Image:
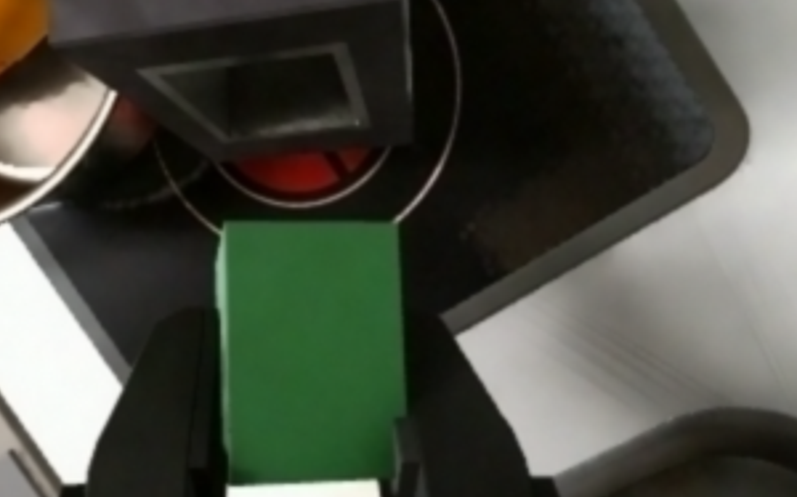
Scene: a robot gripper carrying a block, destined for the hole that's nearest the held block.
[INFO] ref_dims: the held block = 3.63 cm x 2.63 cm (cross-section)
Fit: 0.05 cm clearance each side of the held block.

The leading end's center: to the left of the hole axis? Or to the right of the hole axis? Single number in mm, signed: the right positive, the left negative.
3.1
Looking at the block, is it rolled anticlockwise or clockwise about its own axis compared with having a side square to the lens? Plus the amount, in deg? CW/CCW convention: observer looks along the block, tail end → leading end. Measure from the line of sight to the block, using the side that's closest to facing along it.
clockwise, 9°
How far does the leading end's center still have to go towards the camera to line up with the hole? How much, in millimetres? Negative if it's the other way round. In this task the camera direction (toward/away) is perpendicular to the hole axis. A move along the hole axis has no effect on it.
-0.7
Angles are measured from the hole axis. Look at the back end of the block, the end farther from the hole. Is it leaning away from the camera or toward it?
Toward it
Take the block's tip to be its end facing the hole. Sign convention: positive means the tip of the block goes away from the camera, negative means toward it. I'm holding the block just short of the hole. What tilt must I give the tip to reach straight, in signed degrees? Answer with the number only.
-5
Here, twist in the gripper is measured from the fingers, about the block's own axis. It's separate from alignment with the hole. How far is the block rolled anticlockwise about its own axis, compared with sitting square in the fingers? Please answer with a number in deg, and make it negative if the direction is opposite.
-8
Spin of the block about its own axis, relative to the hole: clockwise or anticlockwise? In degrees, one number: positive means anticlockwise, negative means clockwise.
-20
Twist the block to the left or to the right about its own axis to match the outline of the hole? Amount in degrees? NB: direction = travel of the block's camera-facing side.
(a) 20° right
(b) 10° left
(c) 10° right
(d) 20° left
d
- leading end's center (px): [294, 244]
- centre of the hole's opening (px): [271, 103]
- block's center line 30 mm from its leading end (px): [299, 417]
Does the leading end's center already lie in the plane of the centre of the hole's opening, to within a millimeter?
no
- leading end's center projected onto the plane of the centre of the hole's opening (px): [288, 101]
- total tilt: 5°
